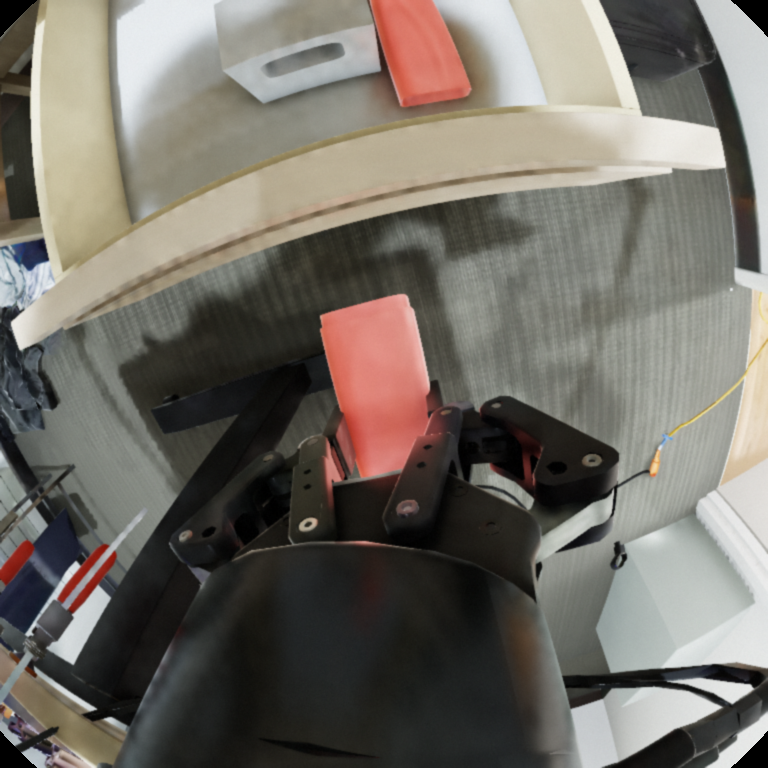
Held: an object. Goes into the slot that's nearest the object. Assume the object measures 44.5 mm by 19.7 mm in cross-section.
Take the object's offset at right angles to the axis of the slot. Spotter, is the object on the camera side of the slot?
Yes
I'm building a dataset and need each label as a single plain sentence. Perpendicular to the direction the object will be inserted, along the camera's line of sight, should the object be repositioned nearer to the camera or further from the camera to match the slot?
It should be repositioned further from the camera.
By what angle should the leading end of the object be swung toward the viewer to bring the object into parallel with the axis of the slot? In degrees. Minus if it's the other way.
18
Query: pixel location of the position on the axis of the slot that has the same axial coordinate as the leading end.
(357, 299)
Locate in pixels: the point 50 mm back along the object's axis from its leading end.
(387, 408)
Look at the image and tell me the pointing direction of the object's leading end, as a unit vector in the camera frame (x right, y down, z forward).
[-0.22, -0.97, -0.08]
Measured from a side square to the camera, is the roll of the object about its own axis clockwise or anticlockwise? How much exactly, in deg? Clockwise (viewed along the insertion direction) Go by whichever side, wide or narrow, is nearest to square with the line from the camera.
Anticlockwise, 15 degrees
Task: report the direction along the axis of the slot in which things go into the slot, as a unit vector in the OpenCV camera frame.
[-0.21, -0.90, -0.38]
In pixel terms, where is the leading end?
(363, 305)
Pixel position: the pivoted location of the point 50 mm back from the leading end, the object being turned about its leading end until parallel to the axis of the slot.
(385, 399)
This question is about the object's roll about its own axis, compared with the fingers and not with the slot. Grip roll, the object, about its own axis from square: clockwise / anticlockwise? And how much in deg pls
Anticlockwise, 6 degrees
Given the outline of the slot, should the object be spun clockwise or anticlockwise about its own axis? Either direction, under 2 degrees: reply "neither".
Clockwise
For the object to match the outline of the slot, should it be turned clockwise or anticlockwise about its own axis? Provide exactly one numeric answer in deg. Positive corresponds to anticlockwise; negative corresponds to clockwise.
-7
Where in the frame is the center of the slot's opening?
(302, 60)
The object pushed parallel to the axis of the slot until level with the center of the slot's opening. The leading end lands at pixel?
(302, 37)
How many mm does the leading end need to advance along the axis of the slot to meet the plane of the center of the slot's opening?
143.9 mm
